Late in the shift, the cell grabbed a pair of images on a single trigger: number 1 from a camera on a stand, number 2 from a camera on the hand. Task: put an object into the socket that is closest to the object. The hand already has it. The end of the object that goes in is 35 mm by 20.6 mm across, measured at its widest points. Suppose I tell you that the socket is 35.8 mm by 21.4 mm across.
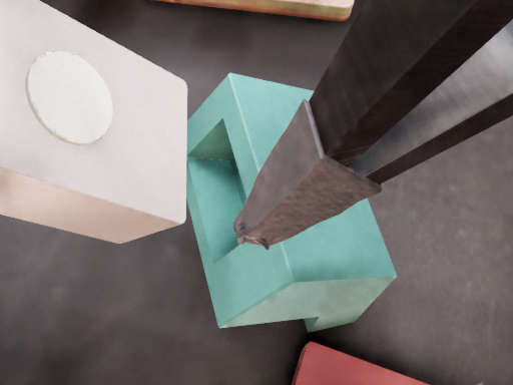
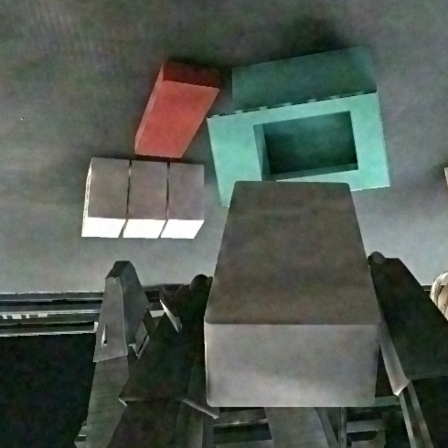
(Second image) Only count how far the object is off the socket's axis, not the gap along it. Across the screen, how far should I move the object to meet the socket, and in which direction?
0.8 mm to the right

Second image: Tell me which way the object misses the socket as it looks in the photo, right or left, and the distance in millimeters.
Left, 0.8 millimeters

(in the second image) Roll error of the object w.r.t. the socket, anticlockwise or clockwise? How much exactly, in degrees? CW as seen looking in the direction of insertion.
clockwise, 11°

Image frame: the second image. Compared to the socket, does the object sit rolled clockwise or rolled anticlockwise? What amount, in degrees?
clockwise, 11°

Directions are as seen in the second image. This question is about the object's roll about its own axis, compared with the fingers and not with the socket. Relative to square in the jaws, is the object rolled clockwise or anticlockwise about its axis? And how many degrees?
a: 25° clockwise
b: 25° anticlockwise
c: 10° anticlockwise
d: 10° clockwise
d

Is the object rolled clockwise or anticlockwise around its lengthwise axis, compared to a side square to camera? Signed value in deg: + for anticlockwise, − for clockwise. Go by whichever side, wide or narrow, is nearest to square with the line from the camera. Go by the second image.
-2

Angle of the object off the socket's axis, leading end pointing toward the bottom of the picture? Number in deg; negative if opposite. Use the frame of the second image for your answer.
-13

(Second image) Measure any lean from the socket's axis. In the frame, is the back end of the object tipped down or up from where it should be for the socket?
down

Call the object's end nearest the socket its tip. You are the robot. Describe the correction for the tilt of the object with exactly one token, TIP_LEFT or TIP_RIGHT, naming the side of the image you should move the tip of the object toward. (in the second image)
TIP_RIGHT

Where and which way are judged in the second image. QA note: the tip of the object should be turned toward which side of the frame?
Right

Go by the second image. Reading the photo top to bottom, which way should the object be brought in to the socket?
Toward the top
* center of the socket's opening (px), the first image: [218, 191]
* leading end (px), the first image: [156, 163]
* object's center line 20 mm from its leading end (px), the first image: [82, 134]
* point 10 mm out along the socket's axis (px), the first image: [188, 189]
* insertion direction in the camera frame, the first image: [0.78, 0.05, 0.63]
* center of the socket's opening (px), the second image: [305, 147]
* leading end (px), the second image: [291, 211]
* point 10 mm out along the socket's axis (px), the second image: [301, 150]
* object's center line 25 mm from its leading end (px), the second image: [291, 253]
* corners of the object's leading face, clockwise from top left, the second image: [235, 180], [348, 182], [344, 241], [235, 239]
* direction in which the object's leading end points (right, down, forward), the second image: [-0.03, -0.33, 0.94]
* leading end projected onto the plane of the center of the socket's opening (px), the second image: [303, 192]
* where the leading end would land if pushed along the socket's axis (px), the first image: [254, 172]
